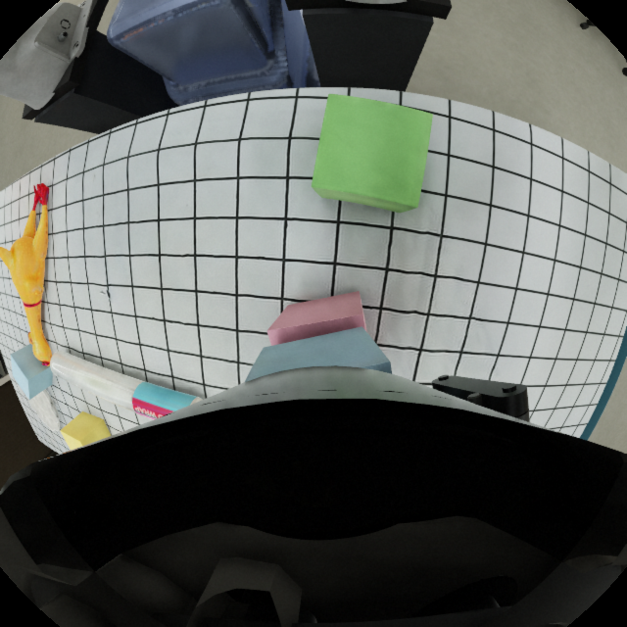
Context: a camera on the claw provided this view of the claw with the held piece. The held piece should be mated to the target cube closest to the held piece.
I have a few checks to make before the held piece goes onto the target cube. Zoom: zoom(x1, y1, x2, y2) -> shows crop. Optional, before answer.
zoom(240, 250, 450, 460)
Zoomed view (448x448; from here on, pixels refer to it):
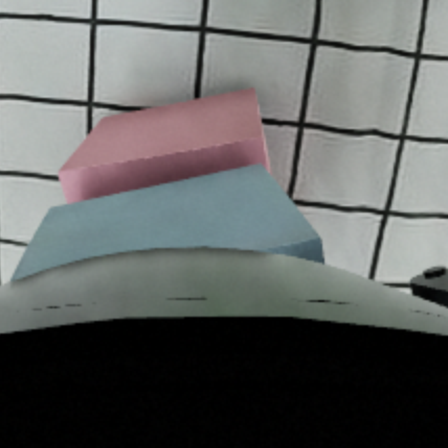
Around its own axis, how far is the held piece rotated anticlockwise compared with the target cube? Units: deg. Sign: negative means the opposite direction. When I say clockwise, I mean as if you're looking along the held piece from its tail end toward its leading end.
0
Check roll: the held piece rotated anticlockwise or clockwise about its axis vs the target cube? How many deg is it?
0°
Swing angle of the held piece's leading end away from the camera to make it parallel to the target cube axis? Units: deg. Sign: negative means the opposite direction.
-9
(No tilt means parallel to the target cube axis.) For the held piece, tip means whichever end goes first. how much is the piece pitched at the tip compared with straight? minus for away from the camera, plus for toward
-9°
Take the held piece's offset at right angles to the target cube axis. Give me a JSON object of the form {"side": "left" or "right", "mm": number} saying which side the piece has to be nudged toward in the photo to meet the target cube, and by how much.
{"side": "left", "mm": 2}
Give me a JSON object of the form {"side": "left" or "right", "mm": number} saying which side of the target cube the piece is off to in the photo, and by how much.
{"side": "right", "mm": 2}
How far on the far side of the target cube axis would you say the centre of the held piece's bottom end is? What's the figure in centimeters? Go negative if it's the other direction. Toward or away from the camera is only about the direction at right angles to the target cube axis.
0.7
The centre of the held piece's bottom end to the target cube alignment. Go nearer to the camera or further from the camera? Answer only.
nearer
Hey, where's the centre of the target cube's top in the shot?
(178, 247)
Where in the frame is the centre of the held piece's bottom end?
(176, 283)
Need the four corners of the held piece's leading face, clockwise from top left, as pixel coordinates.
(48, 206), (260, 162), (290, 348), (100, 385)
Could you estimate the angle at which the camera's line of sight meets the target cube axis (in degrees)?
29
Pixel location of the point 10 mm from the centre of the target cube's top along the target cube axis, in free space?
(175, 261)
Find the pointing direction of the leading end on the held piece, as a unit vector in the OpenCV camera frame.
[-0.01, -0.18, 0.98]
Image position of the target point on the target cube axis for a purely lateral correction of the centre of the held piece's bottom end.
(174, 265)
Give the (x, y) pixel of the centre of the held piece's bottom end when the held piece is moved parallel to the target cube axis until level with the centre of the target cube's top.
(179, 264)
